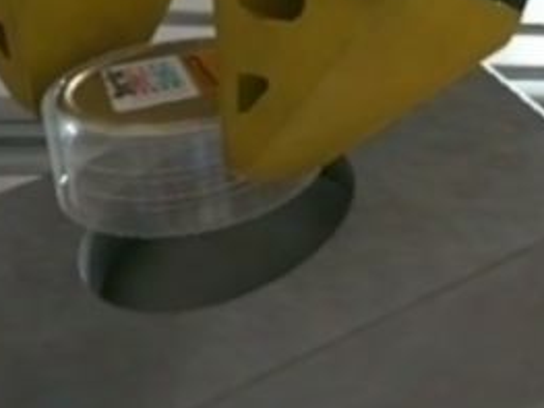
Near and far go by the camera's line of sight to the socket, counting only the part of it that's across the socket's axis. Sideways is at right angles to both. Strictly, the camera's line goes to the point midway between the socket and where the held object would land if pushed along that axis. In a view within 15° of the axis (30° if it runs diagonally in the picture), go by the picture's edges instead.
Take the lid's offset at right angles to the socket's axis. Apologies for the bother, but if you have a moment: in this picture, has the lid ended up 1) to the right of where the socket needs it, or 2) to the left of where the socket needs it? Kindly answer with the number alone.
2
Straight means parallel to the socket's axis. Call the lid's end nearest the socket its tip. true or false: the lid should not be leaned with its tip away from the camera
false
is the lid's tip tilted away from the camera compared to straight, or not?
no
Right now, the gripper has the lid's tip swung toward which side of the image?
Left
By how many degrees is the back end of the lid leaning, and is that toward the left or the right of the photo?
10°, toward the right.
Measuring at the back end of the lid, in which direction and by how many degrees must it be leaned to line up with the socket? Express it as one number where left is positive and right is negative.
+10°
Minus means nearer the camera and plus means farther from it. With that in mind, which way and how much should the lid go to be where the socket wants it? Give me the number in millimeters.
-2.1 mm
